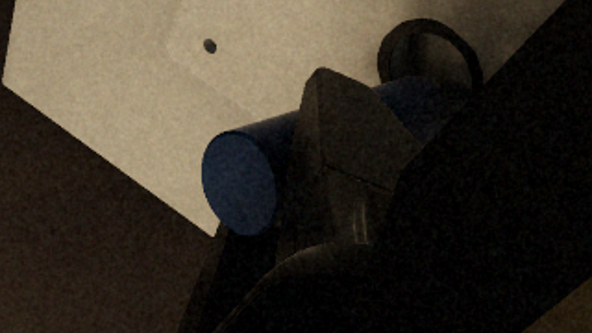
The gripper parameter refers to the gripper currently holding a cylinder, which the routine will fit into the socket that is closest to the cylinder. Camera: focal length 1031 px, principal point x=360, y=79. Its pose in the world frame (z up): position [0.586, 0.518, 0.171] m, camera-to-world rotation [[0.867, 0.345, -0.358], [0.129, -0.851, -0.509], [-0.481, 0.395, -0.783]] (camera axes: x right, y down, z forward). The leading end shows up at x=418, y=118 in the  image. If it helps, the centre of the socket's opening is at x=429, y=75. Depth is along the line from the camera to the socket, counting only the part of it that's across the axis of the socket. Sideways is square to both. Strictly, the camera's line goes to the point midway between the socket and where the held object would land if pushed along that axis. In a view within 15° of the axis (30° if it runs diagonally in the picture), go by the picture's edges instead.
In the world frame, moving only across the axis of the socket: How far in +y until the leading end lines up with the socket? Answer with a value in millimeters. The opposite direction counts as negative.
6.8
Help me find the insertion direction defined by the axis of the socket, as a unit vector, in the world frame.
[0.00, 0.00, -1.00]
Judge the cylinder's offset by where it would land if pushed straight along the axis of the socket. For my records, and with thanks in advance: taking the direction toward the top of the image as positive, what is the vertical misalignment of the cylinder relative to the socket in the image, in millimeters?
-4.4 mm
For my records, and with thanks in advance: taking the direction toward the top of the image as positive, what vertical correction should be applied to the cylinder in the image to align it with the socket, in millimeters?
+4.4 mm
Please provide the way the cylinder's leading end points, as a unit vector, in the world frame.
[0.17, -0.18, -0.97]
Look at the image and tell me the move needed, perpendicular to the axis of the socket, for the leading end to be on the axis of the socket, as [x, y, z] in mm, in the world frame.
[-1.1, 6.8, 0.0]
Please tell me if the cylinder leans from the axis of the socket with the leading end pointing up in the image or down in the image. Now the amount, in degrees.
14° down
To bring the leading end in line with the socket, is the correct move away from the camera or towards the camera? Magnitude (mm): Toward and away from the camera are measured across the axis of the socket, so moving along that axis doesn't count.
5.3 mm towards
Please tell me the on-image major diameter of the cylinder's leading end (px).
87
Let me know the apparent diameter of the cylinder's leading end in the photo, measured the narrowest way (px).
70
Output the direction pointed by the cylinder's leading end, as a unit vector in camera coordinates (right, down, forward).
[0.59, -0.17, 0.79]
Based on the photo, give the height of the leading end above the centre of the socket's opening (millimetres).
4.3
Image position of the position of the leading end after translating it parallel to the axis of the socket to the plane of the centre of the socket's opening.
x=428, y=108
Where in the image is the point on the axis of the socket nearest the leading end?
x=419, y=84
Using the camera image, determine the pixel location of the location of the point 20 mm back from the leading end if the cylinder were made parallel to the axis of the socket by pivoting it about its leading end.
x=367, y=167
